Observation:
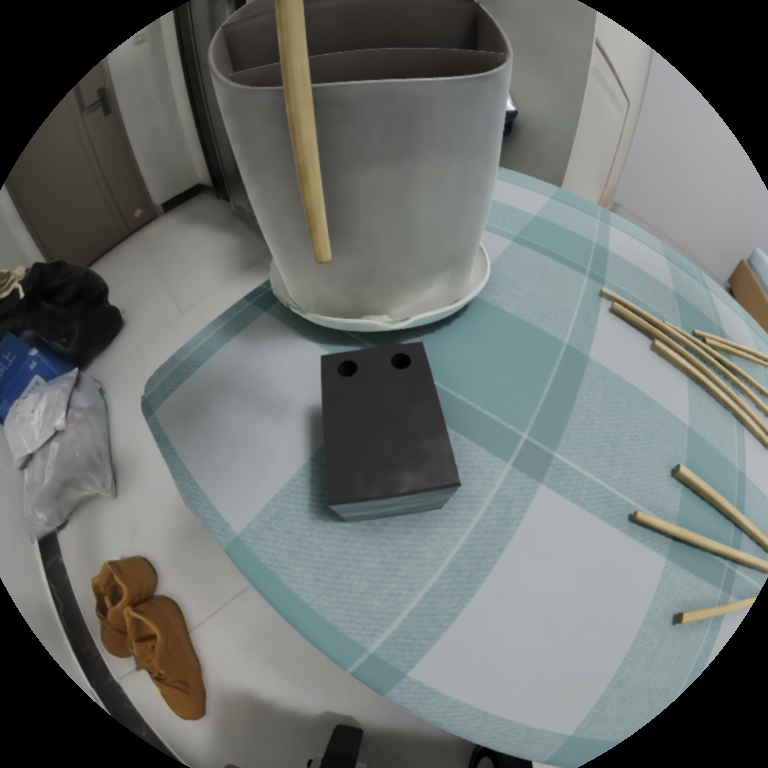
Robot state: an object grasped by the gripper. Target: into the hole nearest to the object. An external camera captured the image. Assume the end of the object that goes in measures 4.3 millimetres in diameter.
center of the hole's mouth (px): [347, 368]
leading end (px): [323, 263]
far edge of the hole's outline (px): [345, 360]
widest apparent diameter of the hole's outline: 20 px
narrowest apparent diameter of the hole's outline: 16 px
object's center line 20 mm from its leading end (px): [307, 165]
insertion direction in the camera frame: [0.04, 0.55, 0.83]
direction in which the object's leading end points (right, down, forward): [0.07, 0.72, 0.70]
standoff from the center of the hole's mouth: 34 mm
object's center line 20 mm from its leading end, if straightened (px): [305, 168]
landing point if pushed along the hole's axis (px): [346, 364]
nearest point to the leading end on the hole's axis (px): [325, 266]

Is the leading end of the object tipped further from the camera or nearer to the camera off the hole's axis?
nearer
